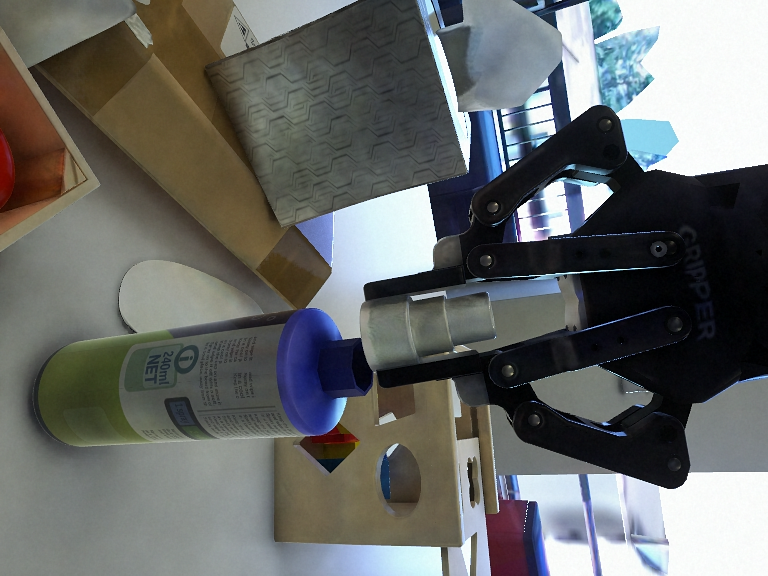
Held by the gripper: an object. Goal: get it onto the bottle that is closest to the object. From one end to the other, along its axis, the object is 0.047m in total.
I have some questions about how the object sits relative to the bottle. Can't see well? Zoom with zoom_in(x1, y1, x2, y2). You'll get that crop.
zoom_in(320, 240, 560, 480)
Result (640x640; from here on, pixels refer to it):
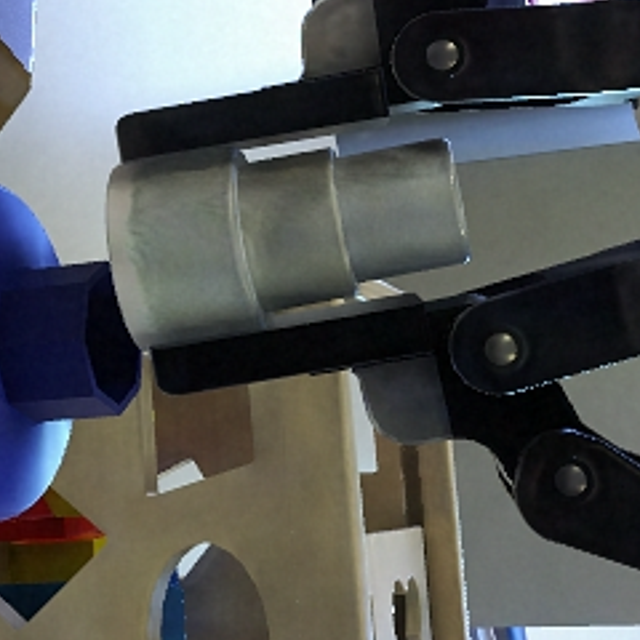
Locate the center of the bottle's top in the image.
(114, 337)
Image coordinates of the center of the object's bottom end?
(133, 259)
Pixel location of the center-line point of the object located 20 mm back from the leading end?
(269, 236)
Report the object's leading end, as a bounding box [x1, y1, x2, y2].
[104, 165, 159, 354]
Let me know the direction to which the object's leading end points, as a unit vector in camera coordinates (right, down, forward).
[-0.96, 0.18, 0.20]
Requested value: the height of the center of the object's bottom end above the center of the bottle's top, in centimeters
0.5
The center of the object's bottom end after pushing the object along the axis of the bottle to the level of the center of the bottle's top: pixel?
(100, 263)
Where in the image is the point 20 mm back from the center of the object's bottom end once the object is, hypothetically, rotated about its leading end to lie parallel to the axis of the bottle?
(265, 243)
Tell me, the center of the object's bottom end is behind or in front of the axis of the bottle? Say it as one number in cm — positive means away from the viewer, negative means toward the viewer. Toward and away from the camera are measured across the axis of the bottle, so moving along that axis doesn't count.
-0.2
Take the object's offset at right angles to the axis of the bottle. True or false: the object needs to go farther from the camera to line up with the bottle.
True
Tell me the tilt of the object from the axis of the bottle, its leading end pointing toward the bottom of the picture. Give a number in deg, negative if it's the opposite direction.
3
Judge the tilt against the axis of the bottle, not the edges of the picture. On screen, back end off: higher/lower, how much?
Higher, 3°
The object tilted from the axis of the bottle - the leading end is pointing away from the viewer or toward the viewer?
toward
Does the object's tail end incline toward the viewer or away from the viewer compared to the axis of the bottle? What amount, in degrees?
9° away
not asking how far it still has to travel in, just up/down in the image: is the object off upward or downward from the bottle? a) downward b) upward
b
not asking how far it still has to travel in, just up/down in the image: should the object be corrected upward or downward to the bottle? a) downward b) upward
a
